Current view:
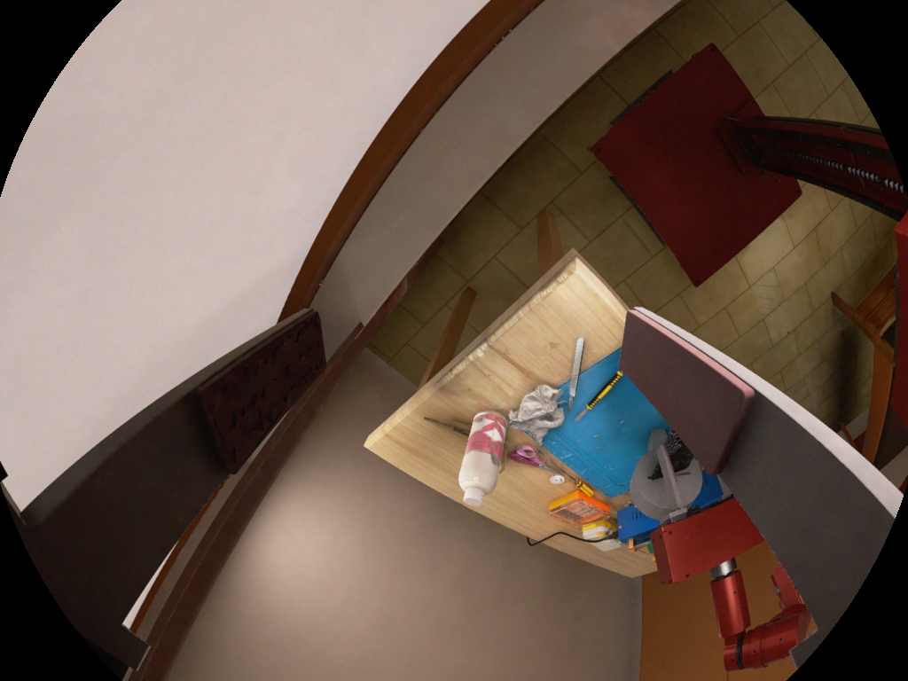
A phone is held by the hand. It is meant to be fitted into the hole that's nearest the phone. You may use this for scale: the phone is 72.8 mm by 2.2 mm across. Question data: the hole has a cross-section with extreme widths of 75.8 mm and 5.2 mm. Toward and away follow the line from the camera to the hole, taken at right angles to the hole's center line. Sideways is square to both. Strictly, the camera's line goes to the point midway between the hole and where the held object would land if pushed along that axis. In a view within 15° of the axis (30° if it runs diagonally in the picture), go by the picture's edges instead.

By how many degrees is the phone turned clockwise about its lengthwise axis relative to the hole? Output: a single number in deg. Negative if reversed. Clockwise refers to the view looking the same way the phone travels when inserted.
-13

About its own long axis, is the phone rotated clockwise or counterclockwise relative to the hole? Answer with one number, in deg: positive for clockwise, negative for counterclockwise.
-13

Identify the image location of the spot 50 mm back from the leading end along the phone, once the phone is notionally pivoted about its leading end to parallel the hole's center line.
(677, 455)

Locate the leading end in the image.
(669, 474)

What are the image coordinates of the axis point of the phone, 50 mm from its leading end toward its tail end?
(678, 455)

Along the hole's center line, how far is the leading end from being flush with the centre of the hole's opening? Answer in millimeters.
Unclear from this far: roughly 0 to 8 mm. A closer look would help.

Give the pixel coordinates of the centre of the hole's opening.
(669, 475)

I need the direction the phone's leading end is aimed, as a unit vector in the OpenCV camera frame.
[0.21, 0.82, 0.54]

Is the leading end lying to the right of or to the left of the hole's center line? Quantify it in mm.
Left, 1.3 mm

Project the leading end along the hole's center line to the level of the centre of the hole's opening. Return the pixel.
(669, 474)
